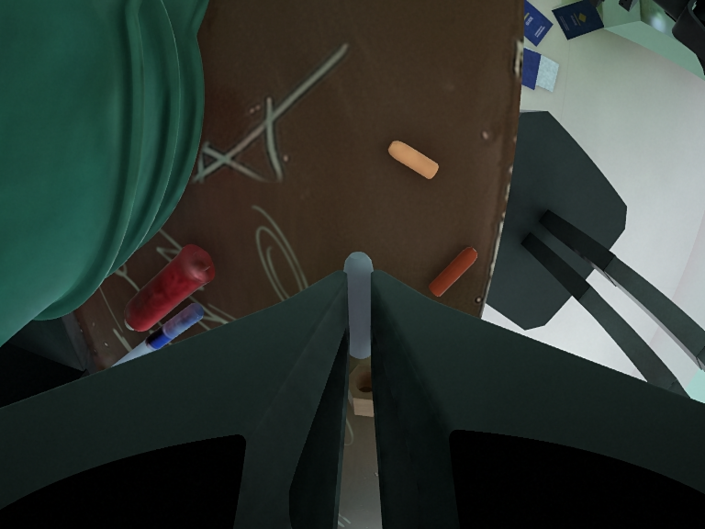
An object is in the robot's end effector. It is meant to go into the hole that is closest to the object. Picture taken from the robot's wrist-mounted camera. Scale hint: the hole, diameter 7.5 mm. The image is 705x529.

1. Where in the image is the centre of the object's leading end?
(360, 351)
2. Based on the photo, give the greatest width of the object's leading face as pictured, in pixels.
26 px
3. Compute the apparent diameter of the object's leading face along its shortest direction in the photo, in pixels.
17 px
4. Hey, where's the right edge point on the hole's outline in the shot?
(377, 381)
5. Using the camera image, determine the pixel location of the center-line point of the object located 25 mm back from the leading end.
(358, 267)
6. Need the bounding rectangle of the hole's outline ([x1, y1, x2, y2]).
[354, 371, 377, 392]
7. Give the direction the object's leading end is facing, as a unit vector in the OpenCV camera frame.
[0.04, 0.88, 0.47]
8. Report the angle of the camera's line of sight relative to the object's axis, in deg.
47 deg
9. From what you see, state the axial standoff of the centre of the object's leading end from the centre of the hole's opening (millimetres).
26 mm
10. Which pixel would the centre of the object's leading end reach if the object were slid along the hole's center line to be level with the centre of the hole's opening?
(361, 382)
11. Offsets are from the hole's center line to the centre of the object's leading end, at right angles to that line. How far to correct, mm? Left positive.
-2 mm
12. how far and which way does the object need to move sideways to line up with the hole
2 mm right
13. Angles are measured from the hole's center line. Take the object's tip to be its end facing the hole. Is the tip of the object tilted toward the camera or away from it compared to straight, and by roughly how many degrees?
Toward the camera, 23°
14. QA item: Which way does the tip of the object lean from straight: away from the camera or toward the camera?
The tip leans 23° toward the camera.
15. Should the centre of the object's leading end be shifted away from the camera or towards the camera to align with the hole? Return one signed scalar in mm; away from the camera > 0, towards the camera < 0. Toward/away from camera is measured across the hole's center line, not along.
0
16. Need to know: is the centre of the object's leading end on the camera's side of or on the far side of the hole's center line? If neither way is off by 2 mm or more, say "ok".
ok
